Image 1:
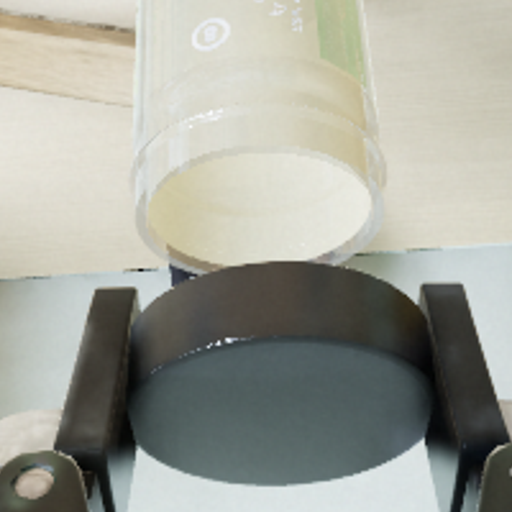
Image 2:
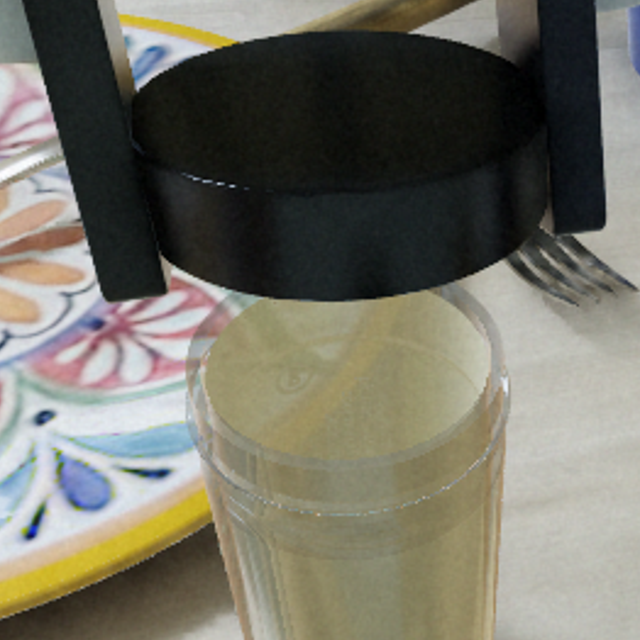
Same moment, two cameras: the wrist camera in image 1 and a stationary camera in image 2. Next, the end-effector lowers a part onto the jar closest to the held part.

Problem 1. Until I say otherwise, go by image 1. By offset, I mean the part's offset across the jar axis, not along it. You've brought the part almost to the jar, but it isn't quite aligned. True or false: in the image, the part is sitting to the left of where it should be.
False
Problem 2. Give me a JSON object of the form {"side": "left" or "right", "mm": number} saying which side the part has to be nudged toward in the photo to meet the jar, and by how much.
{"side": "left", "mm": 2.0}
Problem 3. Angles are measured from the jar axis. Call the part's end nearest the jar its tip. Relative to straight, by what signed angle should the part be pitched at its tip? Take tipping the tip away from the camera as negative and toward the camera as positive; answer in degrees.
+8°
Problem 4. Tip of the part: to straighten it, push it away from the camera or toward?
Toward
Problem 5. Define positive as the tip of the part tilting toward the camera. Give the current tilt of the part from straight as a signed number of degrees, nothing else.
-8
